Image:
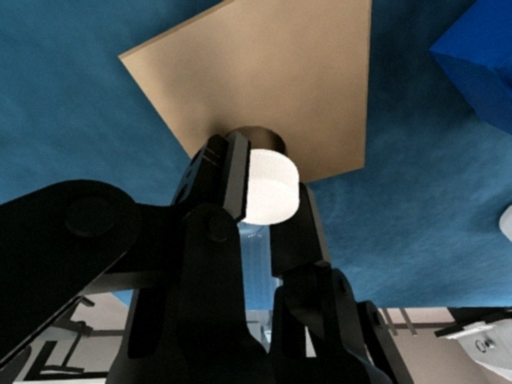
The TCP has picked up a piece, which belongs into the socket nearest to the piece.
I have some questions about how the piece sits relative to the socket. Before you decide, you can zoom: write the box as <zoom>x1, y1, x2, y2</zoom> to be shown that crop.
<zoom>170, 60, 350, 240</zoom>
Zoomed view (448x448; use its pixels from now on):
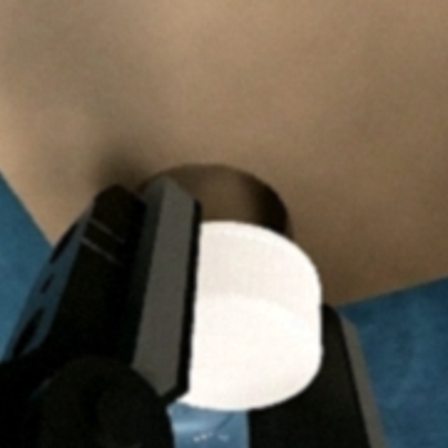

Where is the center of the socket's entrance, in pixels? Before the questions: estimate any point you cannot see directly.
[203, 249]

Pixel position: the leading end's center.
[226, 293]

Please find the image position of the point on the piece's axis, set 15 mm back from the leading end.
[220, 364]

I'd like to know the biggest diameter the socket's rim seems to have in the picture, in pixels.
182 px

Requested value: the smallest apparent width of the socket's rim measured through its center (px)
152 px

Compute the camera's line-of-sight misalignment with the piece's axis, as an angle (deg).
47°

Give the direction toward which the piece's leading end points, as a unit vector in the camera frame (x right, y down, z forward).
[0.08, -0.78, 0.62]

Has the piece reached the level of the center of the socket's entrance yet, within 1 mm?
No

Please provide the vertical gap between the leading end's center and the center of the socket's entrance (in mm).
9 mm

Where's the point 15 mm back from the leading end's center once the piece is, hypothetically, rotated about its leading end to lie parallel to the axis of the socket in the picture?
[231, 357]

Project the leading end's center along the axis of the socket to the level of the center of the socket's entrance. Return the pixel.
[224, 262]

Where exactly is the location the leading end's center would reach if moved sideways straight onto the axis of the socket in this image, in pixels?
[204, 280]

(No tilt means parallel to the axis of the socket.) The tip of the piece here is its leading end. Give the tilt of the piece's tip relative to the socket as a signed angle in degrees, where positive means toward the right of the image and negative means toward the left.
+7°

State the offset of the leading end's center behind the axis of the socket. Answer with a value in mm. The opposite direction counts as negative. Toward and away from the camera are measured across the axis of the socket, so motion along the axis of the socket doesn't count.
+3

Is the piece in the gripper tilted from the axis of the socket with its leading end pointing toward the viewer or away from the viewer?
Toward
